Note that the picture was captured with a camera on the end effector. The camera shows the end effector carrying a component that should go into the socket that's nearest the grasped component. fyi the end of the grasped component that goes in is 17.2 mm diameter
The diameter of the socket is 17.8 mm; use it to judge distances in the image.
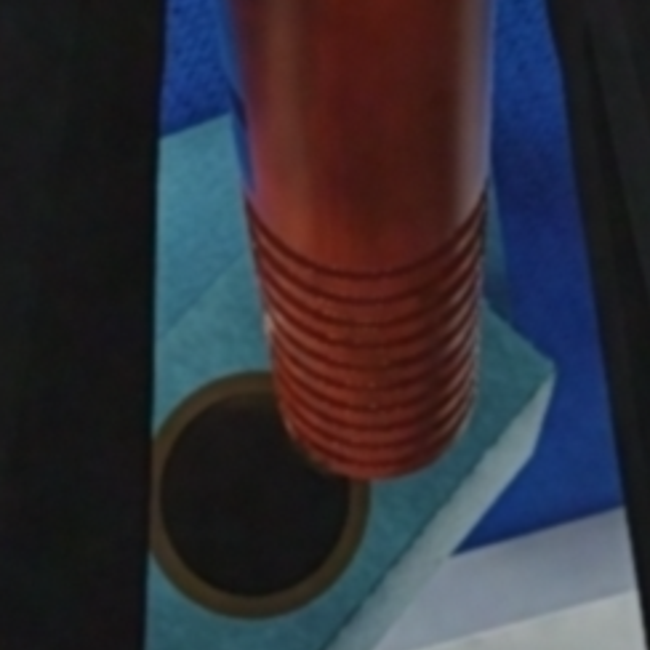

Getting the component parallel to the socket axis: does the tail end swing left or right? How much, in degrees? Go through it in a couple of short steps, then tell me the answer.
Leading end at (375, 382)
50 mm back along its center line: (357, 37)
If it were straight, that would be at (359, 180)
The difference has a component of 0.3 px left
At about 16.53 px/mm, that's 0.3 / 16.53 = 0.0 mm
Its tail end leans asin(0.0 / 50) = 0° that way
Answer: 0 degrees

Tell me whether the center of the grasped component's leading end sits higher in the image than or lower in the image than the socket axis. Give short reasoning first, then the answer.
Leading end at (375, 382), socket at (254, 490)
Gap along the axis ≈ 19.8 mm
Pushed straight in, it lands at (379, 432)
Its miss has a component of 56.7 px up in the image
Scale that way ≈ 11.3 px/mm
Offset = 56.7 / 11.3 = 5.0 mm
Answer: Higher

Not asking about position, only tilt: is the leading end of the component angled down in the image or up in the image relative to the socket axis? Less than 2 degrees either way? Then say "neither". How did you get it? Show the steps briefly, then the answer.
Leading end at (375, 382)
50 mm back along its center line: (357, 37)
If it were straight, that would be at (359, 180)
The difference has a component of 148.1 px up in the image
At about 15.61 px/mm, that's 148.1 / 15.61 = 9.5 mm
Its tail end leans asin(9.5 / 50) = 11° that way, so its leading end points down in the image
Answer: Down

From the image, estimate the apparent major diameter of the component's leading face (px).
200 px

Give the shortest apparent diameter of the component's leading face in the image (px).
193 px

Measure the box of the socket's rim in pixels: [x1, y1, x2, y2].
[159, 391, 350, 595]

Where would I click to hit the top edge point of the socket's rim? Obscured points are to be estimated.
(256, 391)

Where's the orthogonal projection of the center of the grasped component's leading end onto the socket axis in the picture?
(235, 447)
